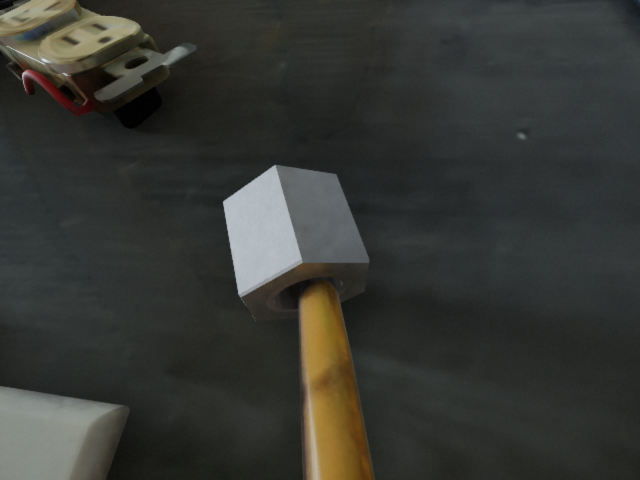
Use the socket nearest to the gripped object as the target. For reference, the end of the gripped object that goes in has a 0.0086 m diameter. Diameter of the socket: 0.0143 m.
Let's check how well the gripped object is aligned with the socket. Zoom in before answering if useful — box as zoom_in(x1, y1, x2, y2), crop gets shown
zoom_in(180, 210, 450, 480)
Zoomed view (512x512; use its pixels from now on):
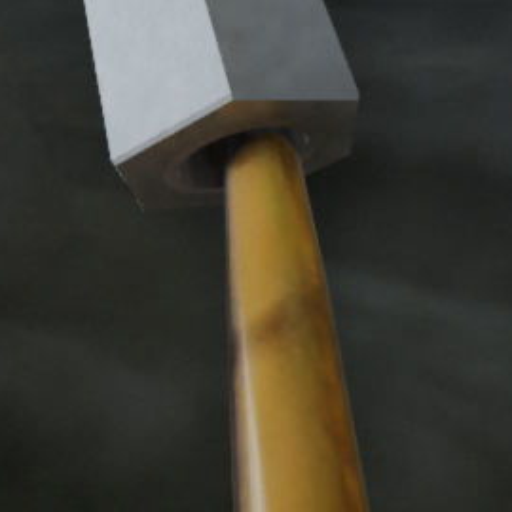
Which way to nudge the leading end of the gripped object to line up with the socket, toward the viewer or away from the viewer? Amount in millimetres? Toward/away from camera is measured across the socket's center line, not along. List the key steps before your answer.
Leading end at (261, 152), socket at (244, 159)
Gap along the axis ≈ 1.3 mm
Pushed straight in, it lands at (258, 141)
Its miss has a component of 13.6 px toward the viewer
Scale that way ≈ 3.69 px/mm
Offset = 13.6 / 3.69 = 3.7 mm
Answer: away, 3.7 mm
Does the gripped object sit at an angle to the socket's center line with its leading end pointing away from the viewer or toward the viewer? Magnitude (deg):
away, 18°
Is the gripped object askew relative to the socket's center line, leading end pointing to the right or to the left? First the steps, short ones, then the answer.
Leading end at (261, 152)
20 mm back along its center line: (282, 345)
If it were straight, that would be at (321, 359)
The difference has a component of 33.0 px to the left
At about 12.05 px/mm, that's 33.0 / 12.05 = 2.7 mm
Its back end leans asin(2.7 / 20) = 8° that way, so its leading end points to the right
Answer: right
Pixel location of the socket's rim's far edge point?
(251, 182)
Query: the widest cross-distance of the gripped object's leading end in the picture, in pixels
71 px
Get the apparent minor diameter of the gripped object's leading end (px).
46 px
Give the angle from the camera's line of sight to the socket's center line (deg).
68°
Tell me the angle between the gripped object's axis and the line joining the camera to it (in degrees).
50°
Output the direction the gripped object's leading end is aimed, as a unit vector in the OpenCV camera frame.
[-0.09, -0.66, 0.74]
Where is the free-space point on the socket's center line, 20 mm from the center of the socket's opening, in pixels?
(298, 354)
